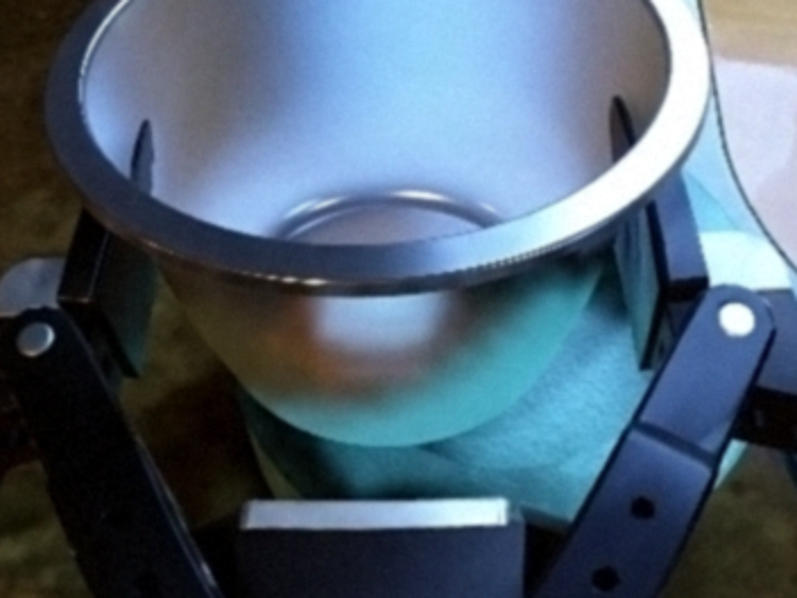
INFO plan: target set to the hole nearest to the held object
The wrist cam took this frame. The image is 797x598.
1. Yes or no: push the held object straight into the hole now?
No. Swing the held object's tail end 2° right and 8° closer to the camera, pivoting on its lower end. Move the held object 20.4 mm right and 7.7 mm farther from the camera. Then slide it straight in.
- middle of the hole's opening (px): [504, 300]
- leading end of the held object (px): [391, 309]
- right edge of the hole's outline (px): [679, 308]
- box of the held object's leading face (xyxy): [227, 197, 556, 449]
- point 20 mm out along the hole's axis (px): [514, 236]
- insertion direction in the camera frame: [0.08, 0.68, 0.73]
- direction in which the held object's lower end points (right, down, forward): [0.10, 0.78, 0.62]
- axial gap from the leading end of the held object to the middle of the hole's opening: 6.6 mm
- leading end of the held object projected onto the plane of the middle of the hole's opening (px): [391, 328]
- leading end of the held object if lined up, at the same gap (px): [507, 280]
